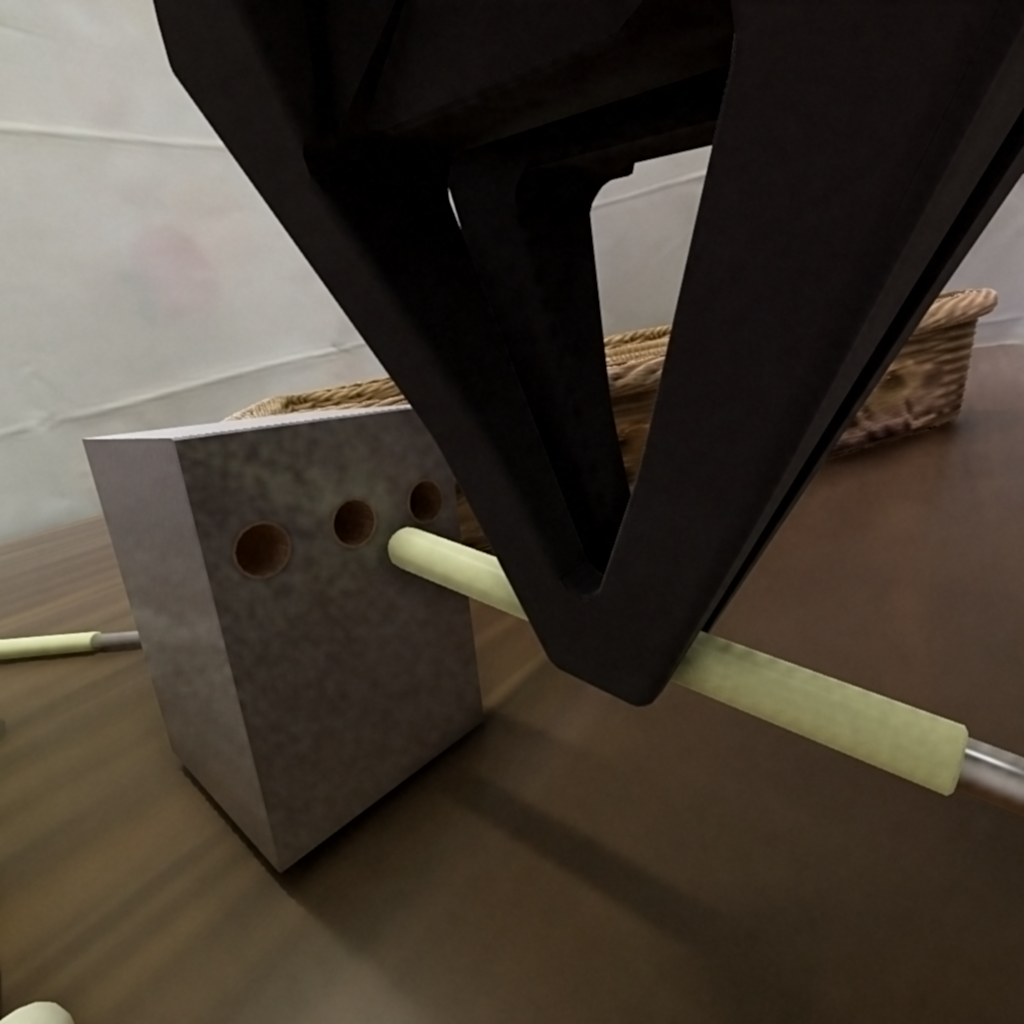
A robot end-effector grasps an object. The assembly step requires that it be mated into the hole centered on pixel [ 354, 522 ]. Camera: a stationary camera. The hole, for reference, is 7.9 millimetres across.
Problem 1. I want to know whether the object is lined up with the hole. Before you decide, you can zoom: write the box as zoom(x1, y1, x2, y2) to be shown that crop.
zoom(260, 430, 500, 670)
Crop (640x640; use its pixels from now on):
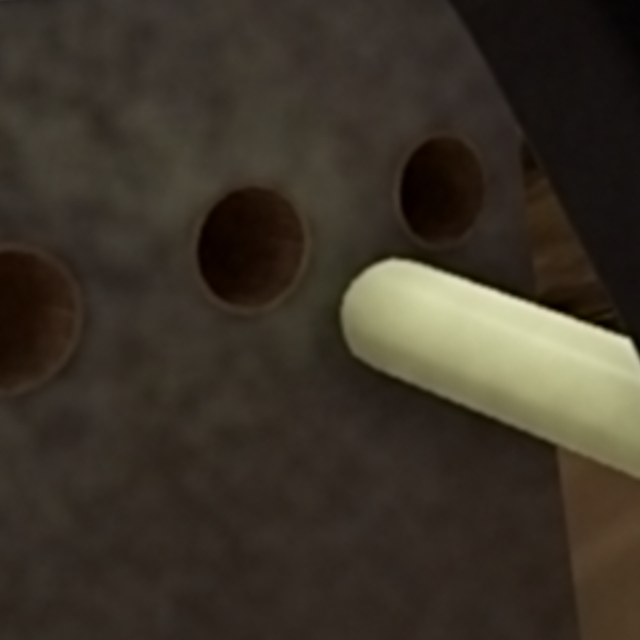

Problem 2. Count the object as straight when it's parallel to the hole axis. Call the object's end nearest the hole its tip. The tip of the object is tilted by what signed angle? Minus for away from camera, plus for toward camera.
+2.3°

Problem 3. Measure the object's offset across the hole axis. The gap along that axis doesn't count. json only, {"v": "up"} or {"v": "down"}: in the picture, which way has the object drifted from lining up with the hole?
{"v": "down"}

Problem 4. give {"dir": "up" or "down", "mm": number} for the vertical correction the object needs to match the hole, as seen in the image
{"dir": "up", "mm": 2.3}

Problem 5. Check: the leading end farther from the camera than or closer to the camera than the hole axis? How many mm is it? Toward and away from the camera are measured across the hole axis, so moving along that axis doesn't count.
8.1 mm farther

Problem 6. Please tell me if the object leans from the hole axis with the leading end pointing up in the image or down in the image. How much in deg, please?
6.3° up

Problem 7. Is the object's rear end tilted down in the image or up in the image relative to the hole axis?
down
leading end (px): (370, 305)
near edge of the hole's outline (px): (197, 236)
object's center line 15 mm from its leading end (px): (521, 364)
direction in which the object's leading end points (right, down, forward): [-0.75, -0.20, 0.63]
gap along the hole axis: 2.9 mm
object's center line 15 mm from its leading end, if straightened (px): (521, 336)
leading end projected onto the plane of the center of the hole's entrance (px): (345, 300)
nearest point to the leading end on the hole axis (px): (277, 251)
